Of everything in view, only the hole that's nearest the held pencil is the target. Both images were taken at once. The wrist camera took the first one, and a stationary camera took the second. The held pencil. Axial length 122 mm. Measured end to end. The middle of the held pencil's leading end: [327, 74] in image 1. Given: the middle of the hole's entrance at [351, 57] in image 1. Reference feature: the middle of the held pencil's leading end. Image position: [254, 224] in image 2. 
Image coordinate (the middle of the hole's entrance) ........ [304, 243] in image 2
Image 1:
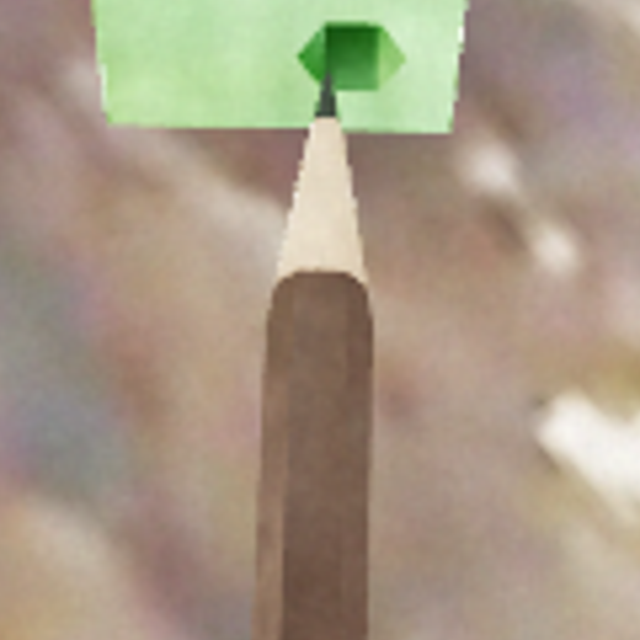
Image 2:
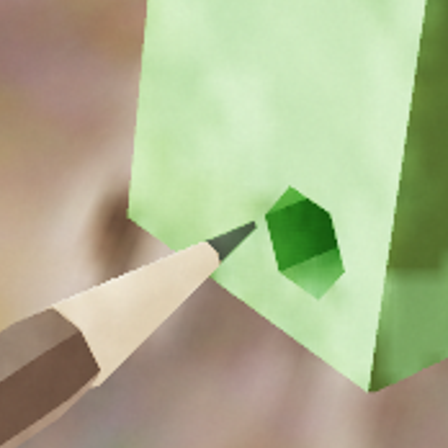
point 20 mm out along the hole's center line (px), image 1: [351, 278]
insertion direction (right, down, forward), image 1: [-0.01, -0.78, 0.62]
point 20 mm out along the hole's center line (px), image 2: [79, 339]
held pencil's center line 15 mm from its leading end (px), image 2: [83, 338]
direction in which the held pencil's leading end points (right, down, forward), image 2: [0.75, -0.47, 0.46]
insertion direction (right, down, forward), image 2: [0.74, -0.26, 0.62]
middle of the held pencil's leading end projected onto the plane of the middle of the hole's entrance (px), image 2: [289, 209]
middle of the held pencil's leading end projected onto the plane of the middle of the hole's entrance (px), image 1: [328, 40]
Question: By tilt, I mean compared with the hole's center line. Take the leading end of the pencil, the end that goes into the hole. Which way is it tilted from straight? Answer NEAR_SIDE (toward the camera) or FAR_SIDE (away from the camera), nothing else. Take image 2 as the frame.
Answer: NEAR_SIDE
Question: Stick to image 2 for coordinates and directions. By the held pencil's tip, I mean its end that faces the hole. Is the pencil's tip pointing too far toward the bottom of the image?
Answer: No
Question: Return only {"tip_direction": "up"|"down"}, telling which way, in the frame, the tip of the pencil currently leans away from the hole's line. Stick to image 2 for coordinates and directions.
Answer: {"tip_direction": "up"}
